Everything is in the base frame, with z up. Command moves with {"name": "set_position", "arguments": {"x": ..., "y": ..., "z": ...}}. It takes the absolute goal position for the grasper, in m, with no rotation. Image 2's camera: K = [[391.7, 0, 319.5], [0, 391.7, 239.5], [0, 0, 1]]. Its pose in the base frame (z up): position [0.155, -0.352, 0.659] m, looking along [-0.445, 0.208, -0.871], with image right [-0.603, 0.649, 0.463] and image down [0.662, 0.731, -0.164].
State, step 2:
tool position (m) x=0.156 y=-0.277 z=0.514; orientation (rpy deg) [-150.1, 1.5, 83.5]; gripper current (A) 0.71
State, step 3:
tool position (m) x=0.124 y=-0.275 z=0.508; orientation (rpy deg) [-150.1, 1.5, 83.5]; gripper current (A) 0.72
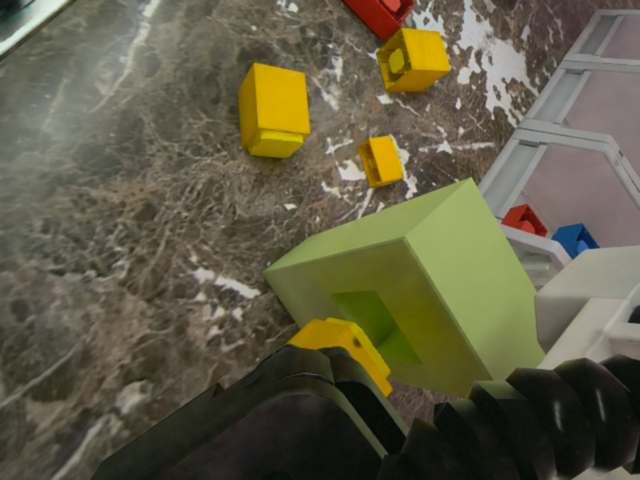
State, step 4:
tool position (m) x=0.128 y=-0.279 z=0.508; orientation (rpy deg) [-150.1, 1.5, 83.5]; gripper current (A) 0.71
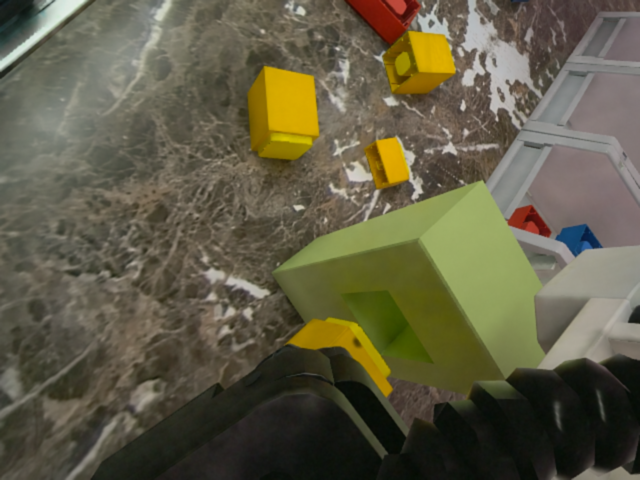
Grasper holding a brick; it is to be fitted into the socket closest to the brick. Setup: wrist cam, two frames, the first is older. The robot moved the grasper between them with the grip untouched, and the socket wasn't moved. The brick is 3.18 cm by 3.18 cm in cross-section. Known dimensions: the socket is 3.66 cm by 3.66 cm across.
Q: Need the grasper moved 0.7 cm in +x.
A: {"name": "set_position", "arguments": {"x": 0.135, "y": -0.279, "z": 0.508}}
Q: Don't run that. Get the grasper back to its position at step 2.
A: {"name": "set_position", "arguments": {"x": 0.156, "y": -0.277, "z": 0.514}}
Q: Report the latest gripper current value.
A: 0.71 A
